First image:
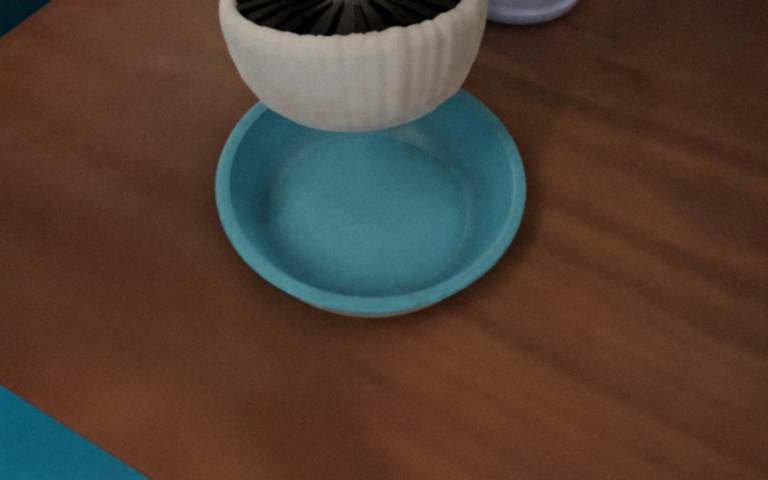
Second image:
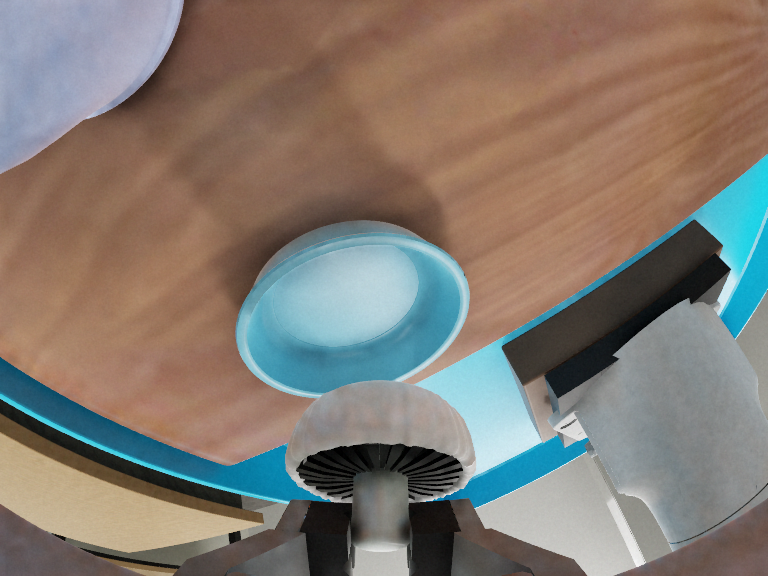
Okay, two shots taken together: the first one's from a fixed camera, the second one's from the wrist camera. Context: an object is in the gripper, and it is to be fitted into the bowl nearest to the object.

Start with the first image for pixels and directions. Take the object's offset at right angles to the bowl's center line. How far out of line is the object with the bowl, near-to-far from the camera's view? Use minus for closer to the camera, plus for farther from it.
-1 mm
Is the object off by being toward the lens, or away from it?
Toward the lens, 1 mm.
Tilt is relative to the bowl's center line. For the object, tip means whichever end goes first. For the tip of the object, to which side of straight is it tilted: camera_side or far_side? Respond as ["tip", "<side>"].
["tip", "camera_side"]
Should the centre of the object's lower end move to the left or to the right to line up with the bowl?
Right
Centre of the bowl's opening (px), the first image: (371, 168)
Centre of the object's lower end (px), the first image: (361, 88)
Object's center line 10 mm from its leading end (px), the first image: (356, 37)
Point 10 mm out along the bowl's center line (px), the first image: (372, 139)
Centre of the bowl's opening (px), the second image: (358, 336)
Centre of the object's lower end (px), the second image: (381, 416)
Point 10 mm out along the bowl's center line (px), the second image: (366, 362)
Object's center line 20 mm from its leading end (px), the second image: (380, 485)
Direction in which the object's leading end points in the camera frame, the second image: [0.00, -0.62, 0.78]
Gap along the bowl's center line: 26 mm
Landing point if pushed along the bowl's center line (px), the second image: (358, 341)
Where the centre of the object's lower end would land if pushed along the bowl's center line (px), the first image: (362, 173)
